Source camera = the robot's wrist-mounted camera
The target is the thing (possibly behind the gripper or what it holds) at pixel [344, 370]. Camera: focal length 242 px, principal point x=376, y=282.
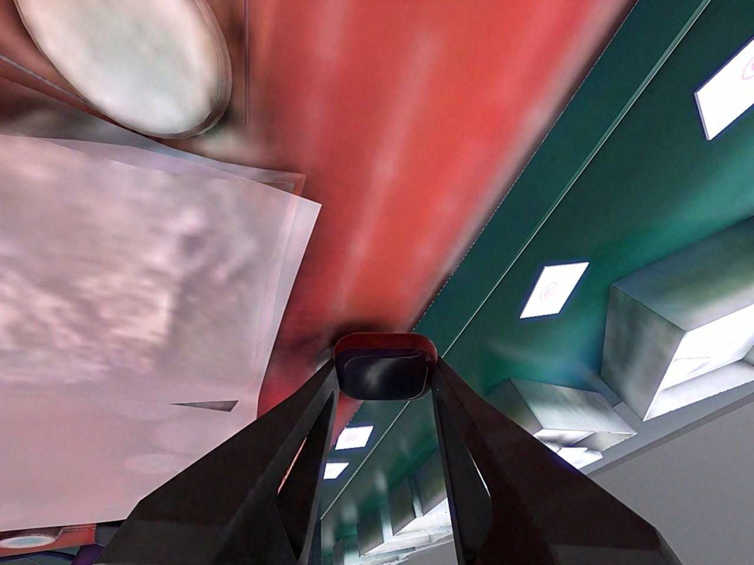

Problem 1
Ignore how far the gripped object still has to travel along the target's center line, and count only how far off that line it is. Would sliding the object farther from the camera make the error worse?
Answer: No
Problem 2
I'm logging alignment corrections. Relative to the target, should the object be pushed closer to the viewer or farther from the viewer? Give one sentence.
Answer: It should be pushed farther from the viewer.
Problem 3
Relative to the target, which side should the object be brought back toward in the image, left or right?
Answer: Left
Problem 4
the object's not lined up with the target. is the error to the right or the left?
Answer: to the right
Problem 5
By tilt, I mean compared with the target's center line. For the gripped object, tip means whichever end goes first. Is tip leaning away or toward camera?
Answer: away
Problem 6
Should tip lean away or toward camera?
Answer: toward
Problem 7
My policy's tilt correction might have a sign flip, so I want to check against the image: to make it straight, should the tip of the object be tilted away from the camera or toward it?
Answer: The tip should be tilted toward the camera.
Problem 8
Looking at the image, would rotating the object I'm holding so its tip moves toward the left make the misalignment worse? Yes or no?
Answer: No
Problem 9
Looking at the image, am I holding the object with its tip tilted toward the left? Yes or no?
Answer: No
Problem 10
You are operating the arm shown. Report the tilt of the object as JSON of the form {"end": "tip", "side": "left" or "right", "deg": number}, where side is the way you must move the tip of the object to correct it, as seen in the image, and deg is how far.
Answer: {"end": "tip", "side": "left", "deg": 11}
